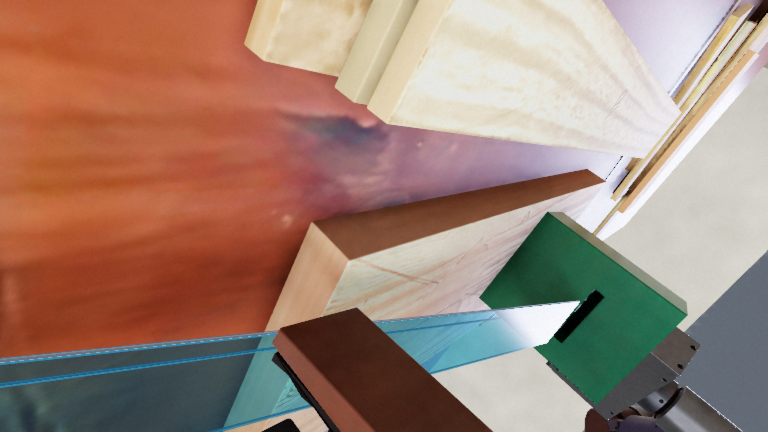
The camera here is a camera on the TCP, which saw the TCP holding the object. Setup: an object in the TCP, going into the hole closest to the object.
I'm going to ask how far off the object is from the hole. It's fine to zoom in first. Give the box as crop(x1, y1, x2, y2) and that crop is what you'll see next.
crop(470, 240, 650, 420)
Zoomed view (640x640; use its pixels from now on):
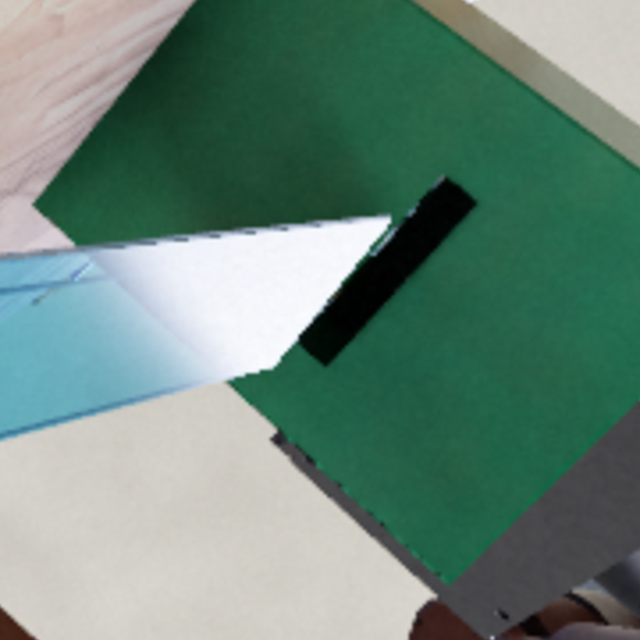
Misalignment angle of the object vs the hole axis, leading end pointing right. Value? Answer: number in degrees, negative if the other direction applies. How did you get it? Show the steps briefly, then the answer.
Leading end at (330,291)
50 mm back along its center line: (210,315)
If it were straight, that would be at (255,360)
The difference has a component of 47.0 px left
At about 7.15 px/mm, that's 47.0 / 7.15 = 6.6 mm
Its back end leans asin(6.6 / 50) = 8° that way, so its leading end points right
So: 8
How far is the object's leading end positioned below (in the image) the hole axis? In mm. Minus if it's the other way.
3.7
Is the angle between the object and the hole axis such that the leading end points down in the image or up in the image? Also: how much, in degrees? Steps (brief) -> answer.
Leading end at (330,291)
50 mm back along its center line: (210,315)
If it were straight, that would be at (255,360)
The difference has a component of 37.8 px up in the image
At about 6.93 px/mm, that's 37.8 / 6.93 = 5.5 mm
Its back end leans asin(5.5 / 50) = 6° that way, so its leading end points down in the image
So: down, 6°
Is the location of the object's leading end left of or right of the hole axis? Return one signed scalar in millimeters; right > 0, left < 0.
-8.0
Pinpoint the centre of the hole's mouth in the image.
(383,272)
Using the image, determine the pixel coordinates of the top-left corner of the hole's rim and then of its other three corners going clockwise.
(444,173), (479,201), (325,368), (293,340)
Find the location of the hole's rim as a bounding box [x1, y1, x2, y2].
[293, 173, 479, 368]
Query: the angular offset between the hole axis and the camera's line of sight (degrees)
15°
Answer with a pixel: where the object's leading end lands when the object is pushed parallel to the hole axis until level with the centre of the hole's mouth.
(333,288)
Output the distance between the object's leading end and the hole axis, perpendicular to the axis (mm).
8.8 mm
